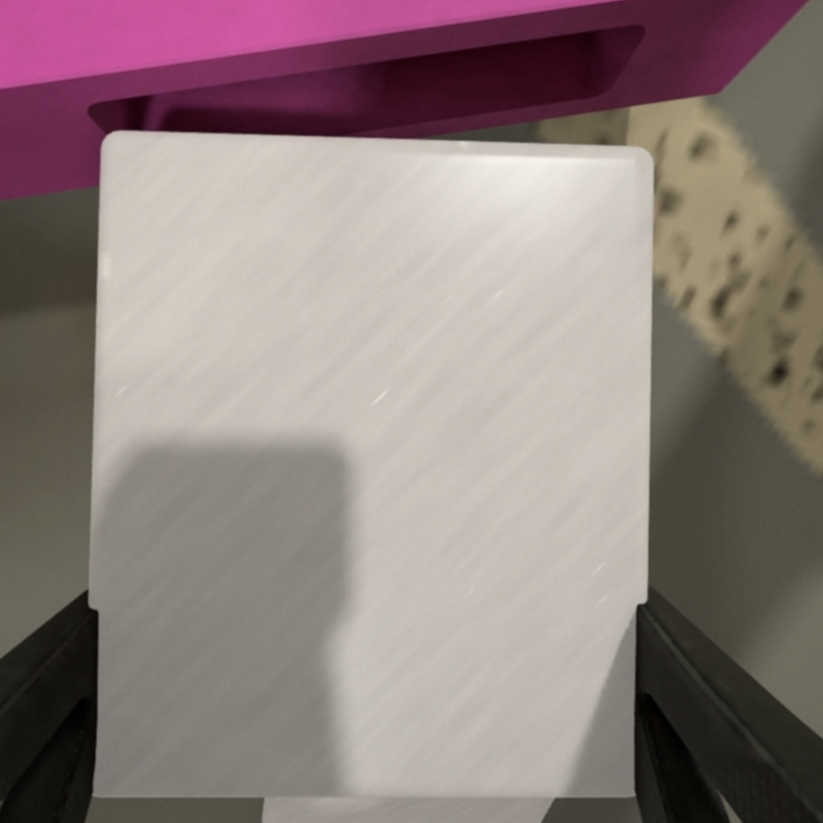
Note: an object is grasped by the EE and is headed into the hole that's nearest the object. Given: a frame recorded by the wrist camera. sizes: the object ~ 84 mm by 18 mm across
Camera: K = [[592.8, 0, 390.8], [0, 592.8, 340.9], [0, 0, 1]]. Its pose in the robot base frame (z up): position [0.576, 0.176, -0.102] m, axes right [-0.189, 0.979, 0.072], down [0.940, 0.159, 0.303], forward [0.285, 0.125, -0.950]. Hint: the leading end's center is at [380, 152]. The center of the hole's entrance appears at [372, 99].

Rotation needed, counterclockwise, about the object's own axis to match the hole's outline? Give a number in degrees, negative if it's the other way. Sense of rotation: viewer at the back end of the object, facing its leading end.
1
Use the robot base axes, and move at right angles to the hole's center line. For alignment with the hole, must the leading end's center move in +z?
yes
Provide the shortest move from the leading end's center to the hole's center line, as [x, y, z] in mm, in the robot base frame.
[-0.7, -0.3, 1.5]
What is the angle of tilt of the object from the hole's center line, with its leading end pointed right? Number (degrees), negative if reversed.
11
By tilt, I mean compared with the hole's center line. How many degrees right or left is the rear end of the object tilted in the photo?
11° left.
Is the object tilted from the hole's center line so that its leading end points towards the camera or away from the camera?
towards
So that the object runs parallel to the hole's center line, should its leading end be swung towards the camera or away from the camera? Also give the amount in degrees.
away, 8 degrees
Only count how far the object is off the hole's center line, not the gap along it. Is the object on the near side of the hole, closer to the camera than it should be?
No
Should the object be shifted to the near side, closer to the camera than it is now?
Yes
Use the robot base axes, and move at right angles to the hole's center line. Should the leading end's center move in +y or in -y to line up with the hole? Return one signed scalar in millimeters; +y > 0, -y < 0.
-0.3
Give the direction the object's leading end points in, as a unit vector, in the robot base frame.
[-0.94, -0.14, -0.31]
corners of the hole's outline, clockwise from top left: [78, 104], [653, 21], [606, 95], [134, 165]
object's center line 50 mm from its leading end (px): [374, 459]
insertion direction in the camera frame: [-0.16, -0.97, 0.16]
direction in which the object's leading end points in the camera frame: [0.02, -1.00, 0.01]
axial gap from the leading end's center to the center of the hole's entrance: 8.5 mm
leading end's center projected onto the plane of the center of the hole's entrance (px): [372, 105]
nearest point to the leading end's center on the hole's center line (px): [380, 147]
